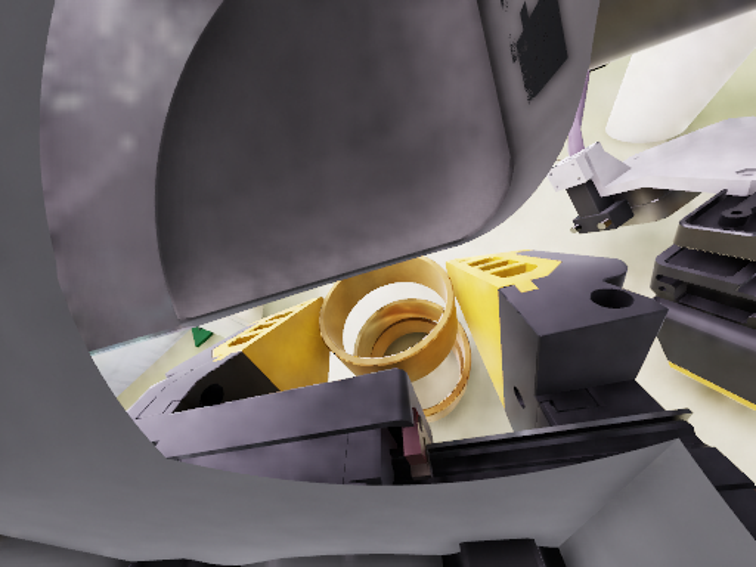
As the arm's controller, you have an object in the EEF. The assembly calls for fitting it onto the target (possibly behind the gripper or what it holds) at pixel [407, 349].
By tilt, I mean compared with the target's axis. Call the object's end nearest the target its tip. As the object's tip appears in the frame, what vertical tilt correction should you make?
Tip tilted up

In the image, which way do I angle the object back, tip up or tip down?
Tip up

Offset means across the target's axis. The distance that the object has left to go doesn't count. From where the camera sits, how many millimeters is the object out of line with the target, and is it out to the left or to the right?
4.4 mm, to the left

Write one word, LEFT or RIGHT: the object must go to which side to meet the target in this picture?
RIGHT

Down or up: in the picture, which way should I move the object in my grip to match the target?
down

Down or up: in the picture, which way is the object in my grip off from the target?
up

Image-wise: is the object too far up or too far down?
Too far up
